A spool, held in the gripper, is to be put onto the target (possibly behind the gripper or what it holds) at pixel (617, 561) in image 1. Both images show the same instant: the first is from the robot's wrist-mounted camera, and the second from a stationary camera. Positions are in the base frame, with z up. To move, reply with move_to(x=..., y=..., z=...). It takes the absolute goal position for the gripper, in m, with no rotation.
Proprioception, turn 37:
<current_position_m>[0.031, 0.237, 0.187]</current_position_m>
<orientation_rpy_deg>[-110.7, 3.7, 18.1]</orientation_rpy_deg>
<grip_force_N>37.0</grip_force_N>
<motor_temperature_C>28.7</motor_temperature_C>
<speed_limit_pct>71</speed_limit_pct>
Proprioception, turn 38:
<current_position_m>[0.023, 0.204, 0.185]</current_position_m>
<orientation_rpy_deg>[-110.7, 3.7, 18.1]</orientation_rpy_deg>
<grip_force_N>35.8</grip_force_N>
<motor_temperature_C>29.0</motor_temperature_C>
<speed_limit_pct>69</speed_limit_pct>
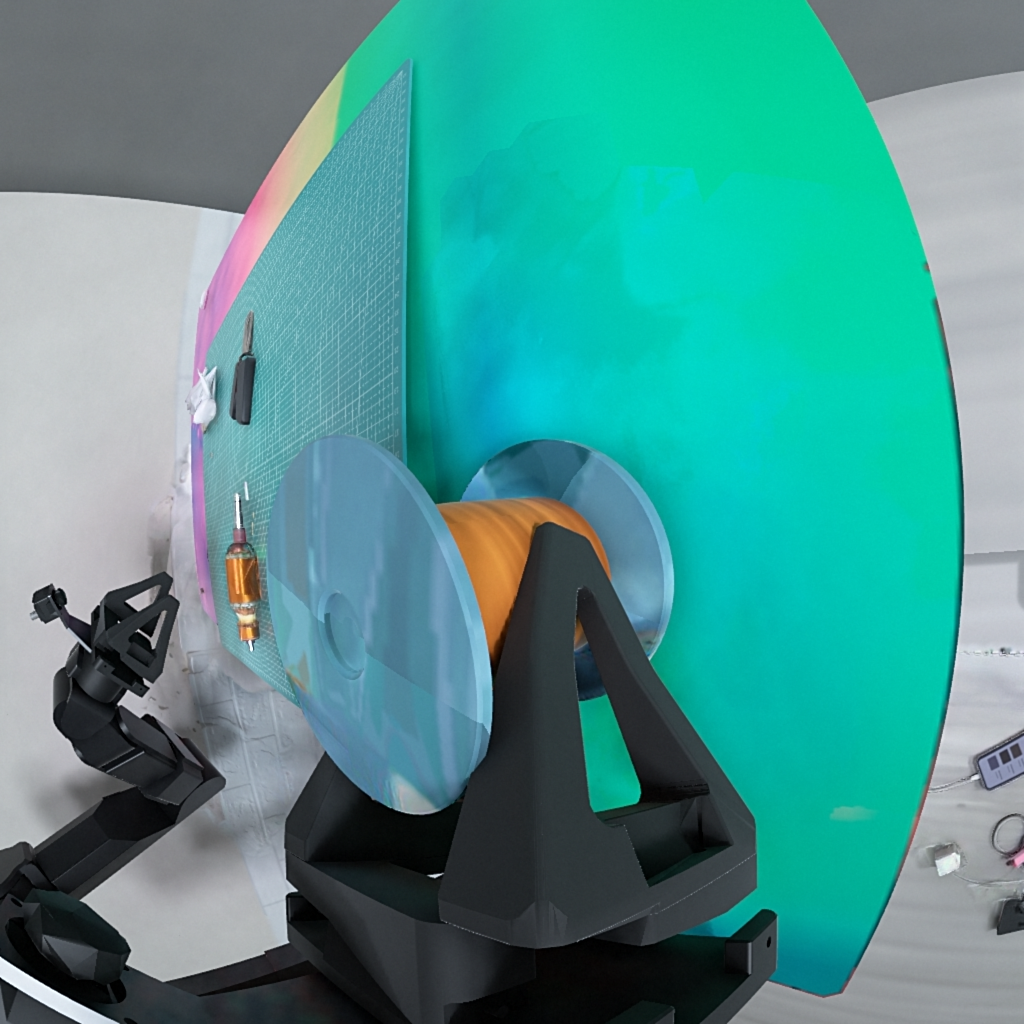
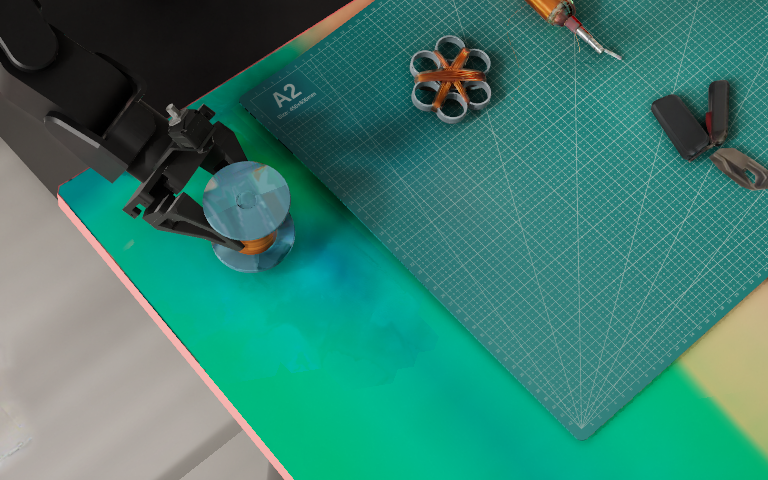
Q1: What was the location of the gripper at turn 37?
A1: [0.031, 0.237, 0.187]
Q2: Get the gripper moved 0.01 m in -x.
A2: move_to(x=0.013, y=0.204, z=0.185)
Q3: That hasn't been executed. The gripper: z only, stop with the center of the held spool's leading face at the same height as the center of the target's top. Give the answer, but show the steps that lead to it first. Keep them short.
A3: Now at [0.023, 0.204, 0.185]
Move by [0.000, 0.000, -0.022]
x: 0.023 + 0.000 = 0.023
y: 0.204 + 0.000 = 0.204
z: 0.185 - 0.022 = 0.163
So: move_to(x=0.023, y=0.204, z=0.163)
